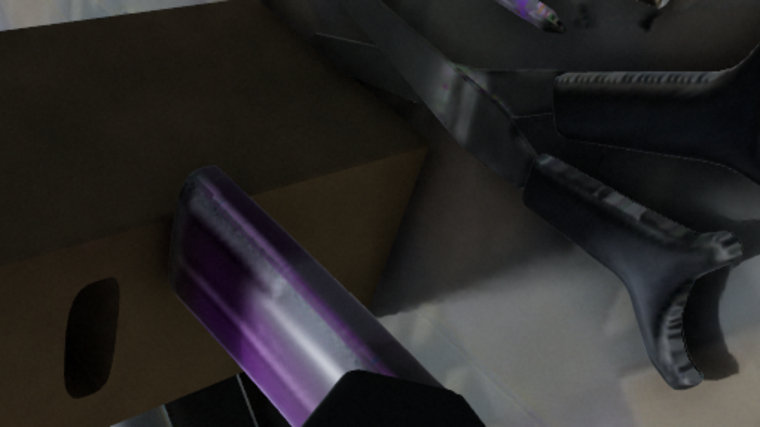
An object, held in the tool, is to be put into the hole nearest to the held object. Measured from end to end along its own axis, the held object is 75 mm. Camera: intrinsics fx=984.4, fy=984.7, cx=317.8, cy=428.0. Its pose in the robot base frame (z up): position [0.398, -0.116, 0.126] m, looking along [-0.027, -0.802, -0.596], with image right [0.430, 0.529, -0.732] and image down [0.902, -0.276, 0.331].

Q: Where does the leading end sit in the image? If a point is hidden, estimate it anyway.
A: (190, 231)

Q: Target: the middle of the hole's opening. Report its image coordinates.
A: (90, 342)

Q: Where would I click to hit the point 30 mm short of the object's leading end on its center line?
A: (308, 361)

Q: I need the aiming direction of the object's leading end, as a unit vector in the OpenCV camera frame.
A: [-0.59, -0.67, 0.45]

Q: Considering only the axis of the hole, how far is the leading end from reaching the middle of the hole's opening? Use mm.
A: 1.6 mm

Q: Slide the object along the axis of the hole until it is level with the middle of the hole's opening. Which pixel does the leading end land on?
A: (184, 225)

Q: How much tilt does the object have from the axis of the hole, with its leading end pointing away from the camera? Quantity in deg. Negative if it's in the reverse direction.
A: +3

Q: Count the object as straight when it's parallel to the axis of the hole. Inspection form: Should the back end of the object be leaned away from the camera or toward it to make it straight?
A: The back end should be leaned 3° away from the camera.

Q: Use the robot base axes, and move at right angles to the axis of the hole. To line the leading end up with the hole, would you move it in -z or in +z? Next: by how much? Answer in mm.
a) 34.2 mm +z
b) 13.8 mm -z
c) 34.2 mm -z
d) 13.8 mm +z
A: d

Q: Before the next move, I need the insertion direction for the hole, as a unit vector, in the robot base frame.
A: [-0.88, -0.47, 0.00]

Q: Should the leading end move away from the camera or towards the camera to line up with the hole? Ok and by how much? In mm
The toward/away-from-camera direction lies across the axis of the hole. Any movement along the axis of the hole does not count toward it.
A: away, 6.1 mm

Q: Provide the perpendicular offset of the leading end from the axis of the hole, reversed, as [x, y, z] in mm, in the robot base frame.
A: [8.7, -16.4, 13.8]

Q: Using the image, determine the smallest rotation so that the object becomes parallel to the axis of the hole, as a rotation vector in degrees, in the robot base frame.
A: [-2, 3, -1]

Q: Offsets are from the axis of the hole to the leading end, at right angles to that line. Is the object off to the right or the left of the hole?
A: It's off to the right.

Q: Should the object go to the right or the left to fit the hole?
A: It should go to the left.

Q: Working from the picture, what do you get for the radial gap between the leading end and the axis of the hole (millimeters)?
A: 23.2 mm

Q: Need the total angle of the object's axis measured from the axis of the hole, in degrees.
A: 4 deg
